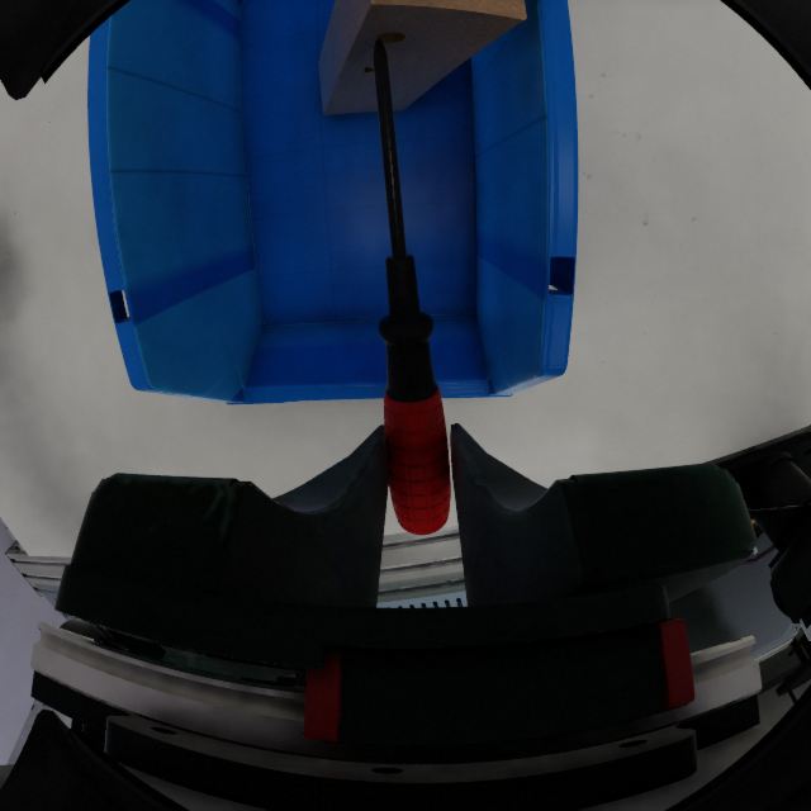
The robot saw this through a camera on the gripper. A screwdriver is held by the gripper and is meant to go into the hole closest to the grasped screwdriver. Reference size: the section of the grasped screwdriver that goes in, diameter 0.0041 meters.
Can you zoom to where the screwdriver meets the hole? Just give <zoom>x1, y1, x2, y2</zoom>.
<zoom>330, 0, 470, 140</zoom>
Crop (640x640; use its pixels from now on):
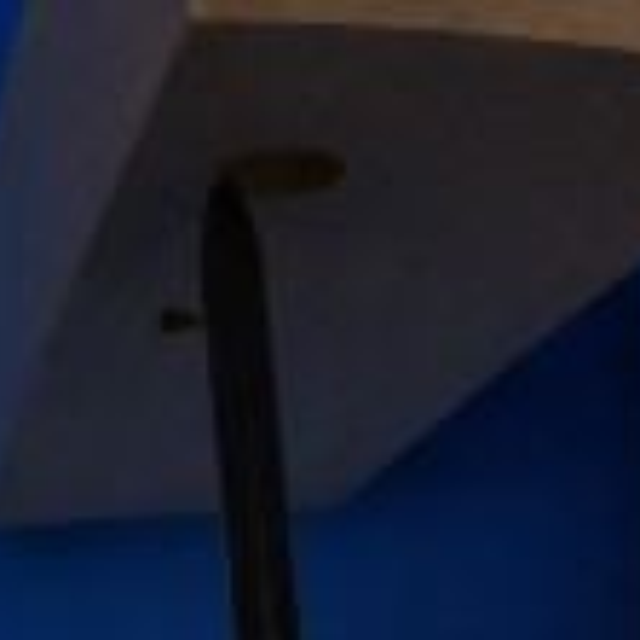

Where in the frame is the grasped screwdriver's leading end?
(222, 183)

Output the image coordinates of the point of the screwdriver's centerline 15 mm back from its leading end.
(244, 399)

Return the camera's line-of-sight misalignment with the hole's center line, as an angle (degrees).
66.6

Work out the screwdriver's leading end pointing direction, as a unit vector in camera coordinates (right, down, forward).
[-0.09, -0.87, -0.48]

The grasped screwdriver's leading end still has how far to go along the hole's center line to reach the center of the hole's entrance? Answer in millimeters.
2 mm

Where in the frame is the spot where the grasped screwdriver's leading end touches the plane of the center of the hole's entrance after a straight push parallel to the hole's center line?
(220, 155)

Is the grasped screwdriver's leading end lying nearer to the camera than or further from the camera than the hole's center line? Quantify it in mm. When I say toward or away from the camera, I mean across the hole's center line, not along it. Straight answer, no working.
4 mm nearer

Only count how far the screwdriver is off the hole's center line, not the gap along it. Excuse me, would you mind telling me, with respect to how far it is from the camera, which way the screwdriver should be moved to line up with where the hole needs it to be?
Farther from the camera
